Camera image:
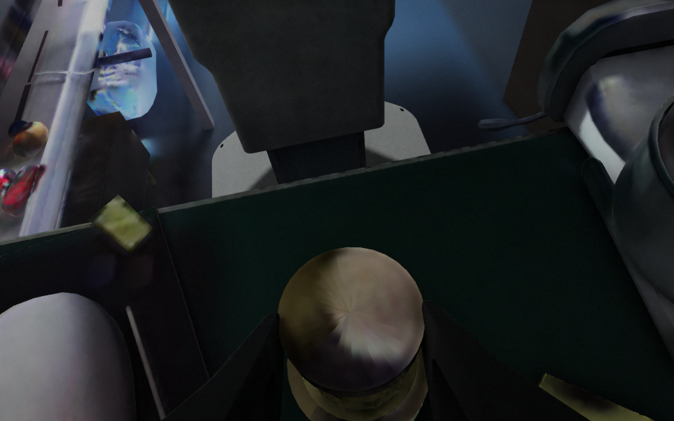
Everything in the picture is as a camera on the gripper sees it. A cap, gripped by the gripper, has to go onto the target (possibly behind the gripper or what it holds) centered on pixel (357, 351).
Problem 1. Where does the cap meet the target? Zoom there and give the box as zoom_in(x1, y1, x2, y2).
zoom_in(190, 151, 460, 421)
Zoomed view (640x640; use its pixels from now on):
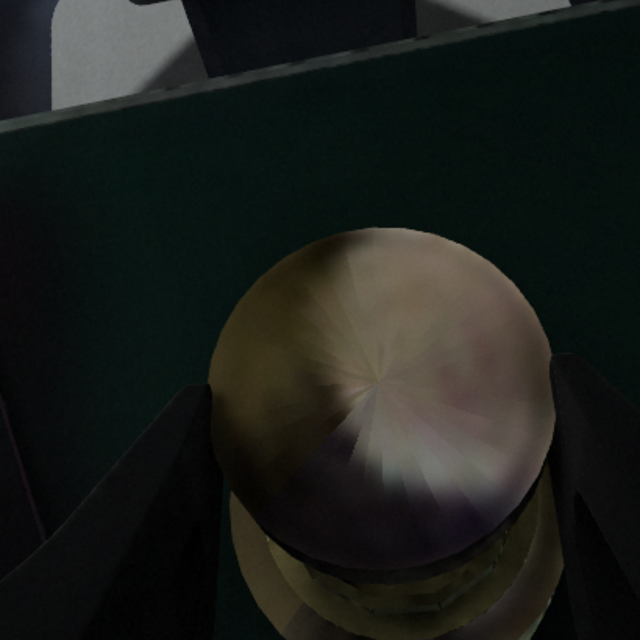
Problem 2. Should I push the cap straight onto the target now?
No. Shift the cap 2.2 mm nearer to the camera. Then slide it straight on.
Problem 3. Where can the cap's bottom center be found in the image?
[383, 406]
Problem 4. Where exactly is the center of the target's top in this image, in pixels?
[396, 475]
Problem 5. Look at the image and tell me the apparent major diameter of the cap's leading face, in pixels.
331 px
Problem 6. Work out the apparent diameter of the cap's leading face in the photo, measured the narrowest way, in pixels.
324 px
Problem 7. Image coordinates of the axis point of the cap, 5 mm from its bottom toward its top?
[381, 392]
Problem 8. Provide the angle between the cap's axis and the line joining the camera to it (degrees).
19°
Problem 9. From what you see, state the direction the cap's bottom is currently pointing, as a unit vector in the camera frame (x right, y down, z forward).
[0.10, 0.55, 0.83]
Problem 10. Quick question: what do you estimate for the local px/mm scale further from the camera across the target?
7.3
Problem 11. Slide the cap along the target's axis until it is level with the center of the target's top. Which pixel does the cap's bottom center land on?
[395, 459]
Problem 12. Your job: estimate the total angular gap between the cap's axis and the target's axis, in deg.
0°
